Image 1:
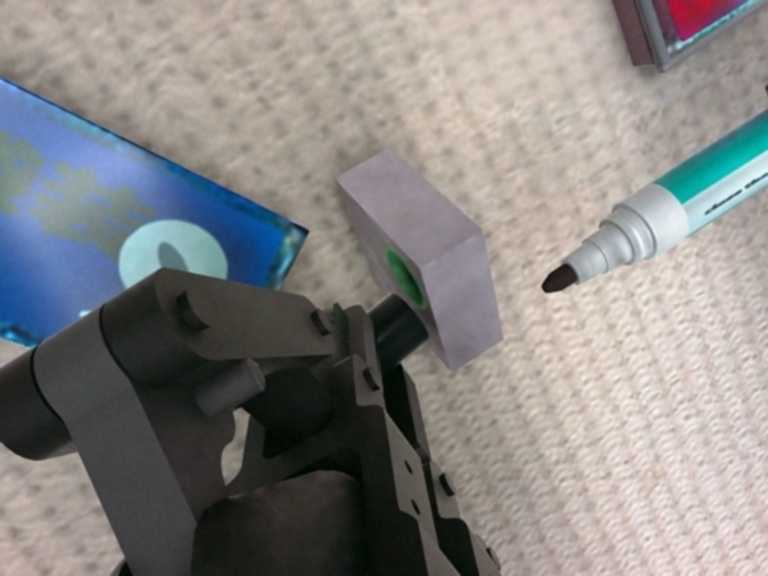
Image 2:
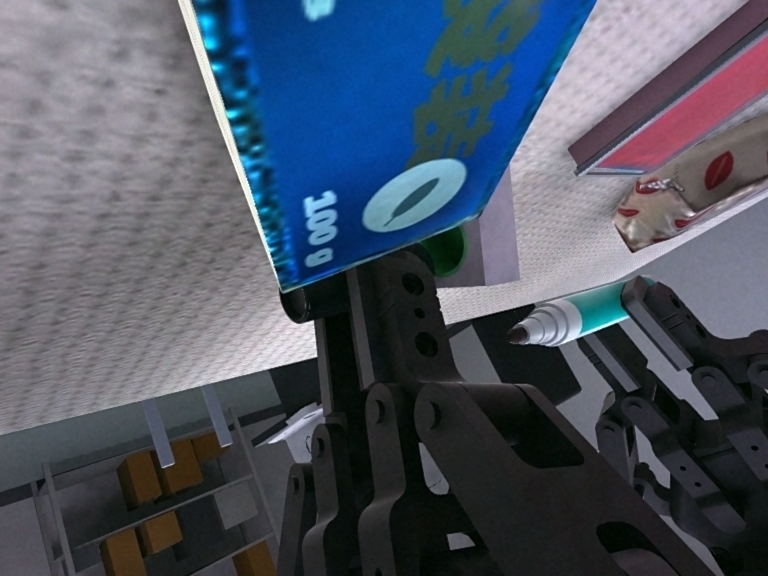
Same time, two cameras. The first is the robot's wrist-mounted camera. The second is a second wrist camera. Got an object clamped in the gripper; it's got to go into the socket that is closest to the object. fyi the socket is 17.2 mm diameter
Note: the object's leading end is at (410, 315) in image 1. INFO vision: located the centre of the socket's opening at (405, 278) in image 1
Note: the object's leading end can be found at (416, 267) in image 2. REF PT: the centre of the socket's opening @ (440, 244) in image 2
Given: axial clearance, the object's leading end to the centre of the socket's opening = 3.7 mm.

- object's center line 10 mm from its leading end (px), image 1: (381, 339)
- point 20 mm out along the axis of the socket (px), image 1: (340, 317)
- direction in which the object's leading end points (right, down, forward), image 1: [0.77, -0.61, 0.18]
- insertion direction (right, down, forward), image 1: [0.84, -0.51, 0.18]
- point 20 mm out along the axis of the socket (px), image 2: (394, 248)
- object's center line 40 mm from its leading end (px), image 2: (305, 294)
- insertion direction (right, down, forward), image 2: [0.71, -0.11, 0.70]
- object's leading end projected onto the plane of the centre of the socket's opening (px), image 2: (424, 266)
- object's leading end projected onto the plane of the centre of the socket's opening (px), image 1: (422, 308)

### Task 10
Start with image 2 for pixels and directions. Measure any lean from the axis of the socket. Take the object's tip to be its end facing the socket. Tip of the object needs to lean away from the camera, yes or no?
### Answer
Yes

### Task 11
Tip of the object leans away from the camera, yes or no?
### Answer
No

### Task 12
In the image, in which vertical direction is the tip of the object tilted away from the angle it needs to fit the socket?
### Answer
Up

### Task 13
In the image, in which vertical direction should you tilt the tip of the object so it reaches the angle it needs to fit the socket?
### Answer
Down

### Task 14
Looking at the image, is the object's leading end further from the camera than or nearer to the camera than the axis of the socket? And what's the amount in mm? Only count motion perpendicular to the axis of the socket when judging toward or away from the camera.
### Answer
further, 7 mm

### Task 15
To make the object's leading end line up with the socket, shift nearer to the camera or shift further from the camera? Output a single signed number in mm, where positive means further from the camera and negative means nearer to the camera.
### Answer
-7
